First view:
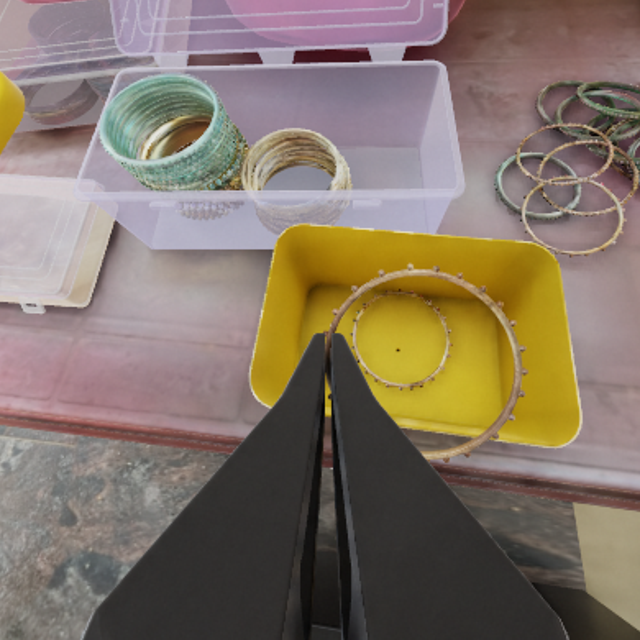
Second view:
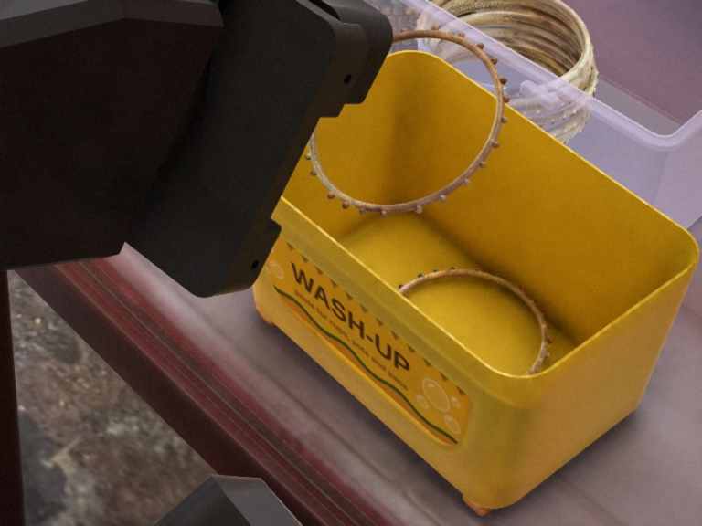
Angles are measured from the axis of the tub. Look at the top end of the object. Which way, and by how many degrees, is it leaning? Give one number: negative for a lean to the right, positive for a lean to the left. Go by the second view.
+22°

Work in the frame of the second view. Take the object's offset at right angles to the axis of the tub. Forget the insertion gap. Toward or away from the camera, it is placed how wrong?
Too much toward the camera

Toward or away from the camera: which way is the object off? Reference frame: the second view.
Toward the camera

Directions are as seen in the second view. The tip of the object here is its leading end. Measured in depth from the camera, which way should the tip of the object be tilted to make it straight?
Toward the camera

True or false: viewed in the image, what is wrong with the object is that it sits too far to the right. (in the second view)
False

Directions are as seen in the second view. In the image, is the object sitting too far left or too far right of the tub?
Left
